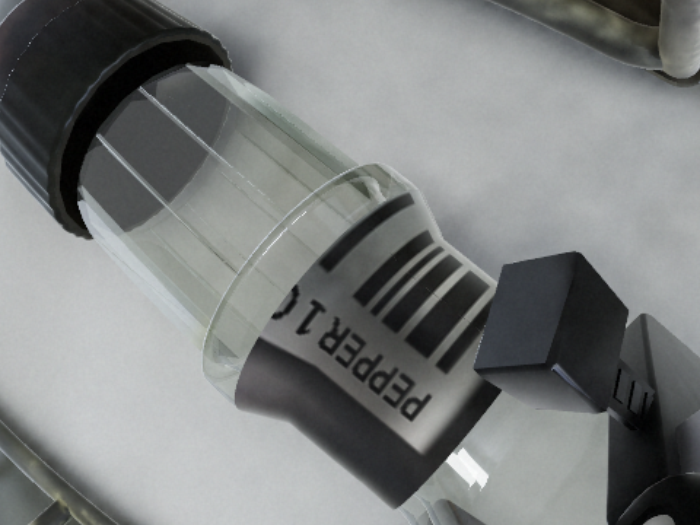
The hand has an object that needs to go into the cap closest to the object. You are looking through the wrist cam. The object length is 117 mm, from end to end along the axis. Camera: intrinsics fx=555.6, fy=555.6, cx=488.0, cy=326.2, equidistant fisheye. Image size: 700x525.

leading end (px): x=163, y=153
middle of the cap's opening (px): x=149, y=140
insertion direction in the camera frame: [-0.81, -0.59, -0.03]
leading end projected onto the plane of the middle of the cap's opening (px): x=147, y=140
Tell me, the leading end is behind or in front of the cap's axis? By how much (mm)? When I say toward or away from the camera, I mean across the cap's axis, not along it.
in front, 0.3 mm
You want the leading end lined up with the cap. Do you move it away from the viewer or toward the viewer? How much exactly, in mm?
away, 0.3 mm
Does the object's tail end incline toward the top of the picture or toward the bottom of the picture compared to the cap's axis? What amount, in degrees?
down, 3°
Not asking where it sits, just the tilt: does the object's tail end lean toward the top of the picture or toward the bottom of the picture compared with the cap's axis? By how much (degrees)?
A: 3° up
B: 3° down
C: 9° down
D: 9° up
B
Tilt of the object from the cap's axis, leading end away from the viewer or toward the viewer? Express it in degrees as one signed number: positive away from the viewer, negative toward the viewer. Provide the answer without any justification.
1
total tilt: 3°
